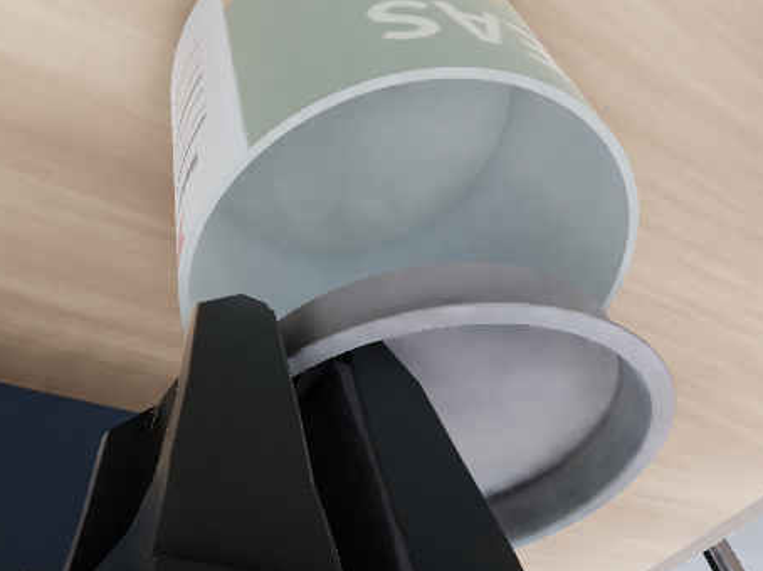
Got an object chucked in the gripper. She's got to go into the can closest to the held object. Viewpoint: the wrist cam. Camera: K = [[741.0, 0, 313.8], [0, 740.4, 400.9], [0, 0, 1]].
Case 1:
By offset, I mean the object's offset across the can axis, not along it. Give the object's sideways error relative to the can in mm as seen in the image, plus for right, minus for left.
-4.3 mm
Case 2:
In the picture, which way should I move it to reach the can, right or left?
right
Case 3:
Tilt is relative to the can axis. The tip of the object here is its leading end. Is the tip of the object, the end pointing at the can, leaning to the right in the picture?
Yes
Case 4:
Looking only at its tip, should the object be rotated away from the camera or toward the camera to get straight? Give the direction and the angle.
Away from the camera, 3°
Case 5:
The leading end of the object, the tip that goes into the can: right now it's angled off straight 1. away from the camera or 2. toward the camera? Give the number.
2
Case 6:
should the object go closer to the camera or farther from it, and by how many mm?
closer to the camera, 16.3 mm
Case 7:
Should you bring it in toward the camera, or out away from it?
In toward the camera
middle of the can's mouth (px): [410, 294]
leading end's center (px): [416, 412]
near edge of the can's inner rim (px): [349, 96]
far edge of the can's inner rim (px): [448, 420]
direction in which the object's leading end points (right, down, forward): [-0.10, -0.79, 0.60]
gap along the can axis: 7.5 mm
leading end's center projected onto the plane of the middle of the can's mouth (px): [405, 376]
